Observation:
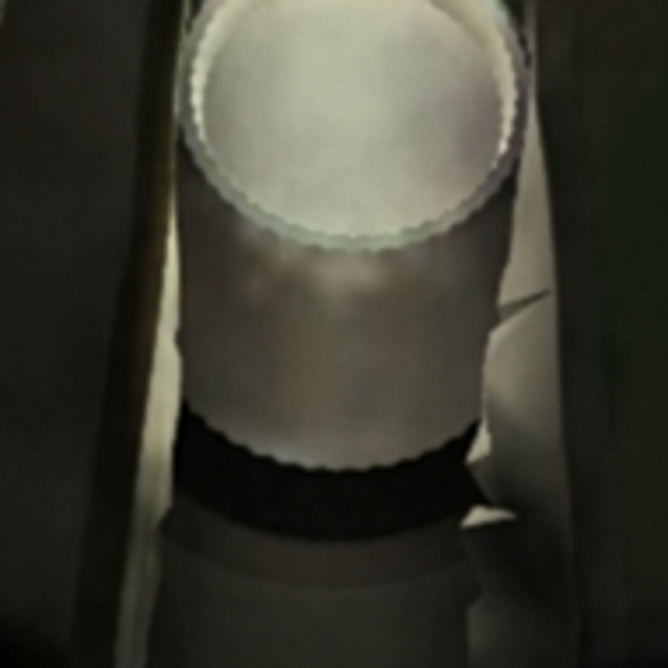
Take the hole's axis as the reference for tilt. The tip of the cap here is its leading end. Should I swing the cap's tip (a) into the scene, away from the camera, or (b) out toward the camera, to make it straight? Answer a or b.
b
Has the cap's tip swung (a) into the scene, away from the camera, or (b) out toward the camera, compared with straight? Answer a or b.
a
